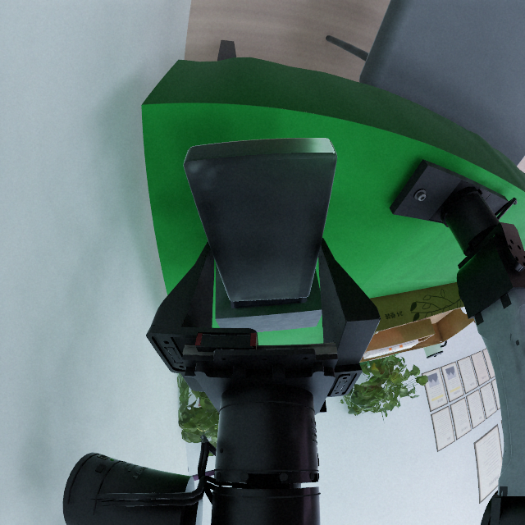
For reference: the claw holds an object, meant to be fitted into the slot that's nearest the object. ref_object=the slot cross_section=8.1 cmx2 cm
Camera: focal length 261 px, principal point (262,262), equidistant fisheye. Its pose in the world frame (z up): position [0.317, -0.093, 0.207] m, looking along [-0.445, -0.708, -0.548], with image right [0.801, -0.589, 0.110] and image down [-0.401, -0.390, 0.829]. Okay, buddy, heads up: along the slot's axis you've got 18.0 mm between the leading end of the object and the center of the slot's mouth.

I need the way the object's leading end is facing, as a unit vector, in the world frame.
[-0.55, -0.83, 0.00]
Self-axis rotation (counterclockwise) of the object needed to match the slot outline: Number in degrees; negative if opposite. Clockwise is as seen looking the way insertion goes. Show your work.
Across its leading end, its midline runs from (230,294) to (307,290)
Matched to the slot, that would run from (230,295) to (307,288)
So it's rolled about 2° clockwise
Answer: 2
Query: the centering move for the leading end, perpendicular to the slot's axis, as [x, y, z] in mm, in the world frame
[-0.1, 0.1, -3.3]
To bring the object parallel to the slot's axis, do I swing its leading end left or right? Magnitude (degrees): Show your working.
Leading end at (269,292)
50 mm back along its center line: (267,265)
If it were straight, that would be at (268,265)
The difference has a component of 1.3 px left
At about 1.2 px/mm, that's 1.3 / 1.2 = 1.1 mm
Its tail end leans asin(1.1 / 50) = 1° that way, so its leading end points right
Answer: 1° left
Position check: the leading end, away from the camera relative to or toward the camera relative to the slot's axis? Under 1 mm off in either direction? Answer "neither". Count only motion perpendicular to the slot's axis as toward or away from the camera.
toward
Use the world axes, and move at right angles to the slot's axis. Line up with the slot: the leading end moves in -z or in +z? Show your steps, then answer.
Move right ≈ -0.5 mm, along [0.82, -0.57, 0.11]
Move away from the camera ≈ 3.2 mm, along [0.09, -0.06, -0.99]
z: -0.5 × 0.11 + 3.2 × -0.99 = -3.2 mm
Answer: -z
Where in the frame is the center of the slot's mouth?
(268,297)
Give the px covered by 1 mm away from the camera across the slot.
0.8
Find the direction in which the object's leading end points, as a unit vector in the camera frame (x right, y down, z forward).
[0.05, 0.55, 0.84]
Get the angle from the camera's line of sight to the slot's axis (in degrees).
26
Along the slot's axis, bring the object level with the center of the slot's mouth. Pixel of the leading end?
(269,300)
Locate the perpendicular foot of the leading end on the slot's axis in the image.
(268,289)
